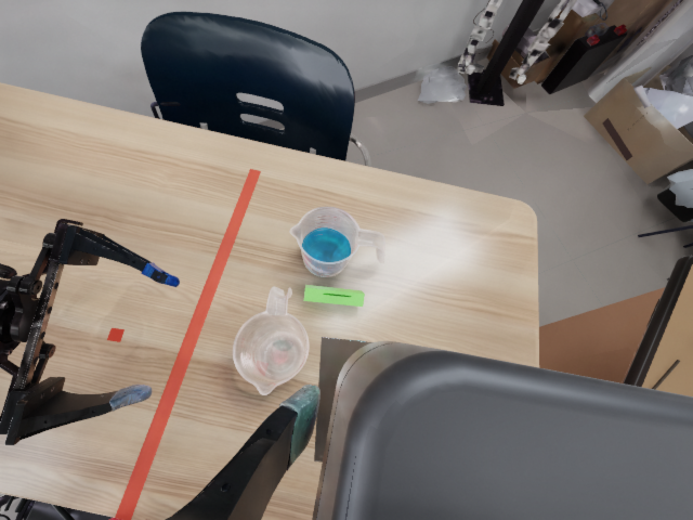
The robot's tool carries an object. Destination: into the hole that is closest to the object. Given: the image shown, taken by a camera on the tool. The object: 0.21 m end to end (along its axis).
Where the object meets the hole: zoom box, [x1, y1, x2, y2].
[290, 260, 400, 370]
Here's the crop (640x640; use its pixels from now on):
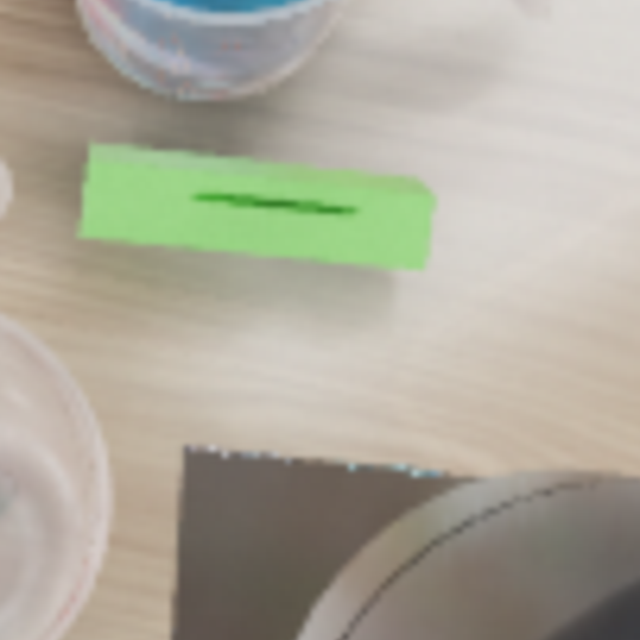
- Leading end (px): (334,462)
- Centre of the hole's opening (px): (279,204)
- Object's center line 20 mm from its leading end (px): (347,507)
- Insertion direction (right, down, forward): [-0.11, -0.06, 0.99]
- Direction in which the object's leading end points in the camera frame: [-0.09, -0.05, 0.99]

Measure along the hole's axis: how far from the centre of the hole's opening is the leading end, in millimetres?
Unclear from nearly end-on: about 192 to 241 mm. A look from the side would settle it.
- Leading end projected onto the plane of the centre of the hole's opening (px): (244,208)
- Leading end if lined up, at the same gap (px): (396,453)

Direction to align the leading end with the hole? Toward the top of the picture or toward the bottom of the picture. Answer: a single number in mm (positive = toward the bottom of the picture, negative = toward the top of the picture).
-1
